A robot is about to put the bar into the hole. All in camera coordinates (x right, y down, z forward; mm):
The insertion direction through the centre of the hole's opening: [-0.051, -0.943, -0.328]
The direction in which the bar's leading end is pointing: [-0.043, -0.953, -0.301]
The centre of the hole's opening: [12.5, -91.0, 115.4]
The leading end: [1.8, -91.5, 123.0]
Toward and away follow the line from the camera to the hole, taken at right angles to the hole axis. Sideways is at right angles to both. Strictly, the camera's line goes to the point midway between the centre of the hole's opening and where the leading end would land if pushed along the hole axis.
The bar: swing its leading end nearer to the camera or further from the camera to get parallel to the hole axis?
Nearer
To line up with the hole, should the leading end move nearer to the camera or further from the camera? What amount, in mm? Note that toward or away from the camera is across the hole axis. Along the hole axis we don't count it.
Nearer, 7 mm
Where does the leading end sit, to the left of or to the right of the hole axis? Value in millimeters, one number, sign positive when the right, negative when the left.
-11
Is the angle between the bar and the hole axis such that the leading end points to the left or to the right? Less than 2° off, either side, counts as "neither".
neither
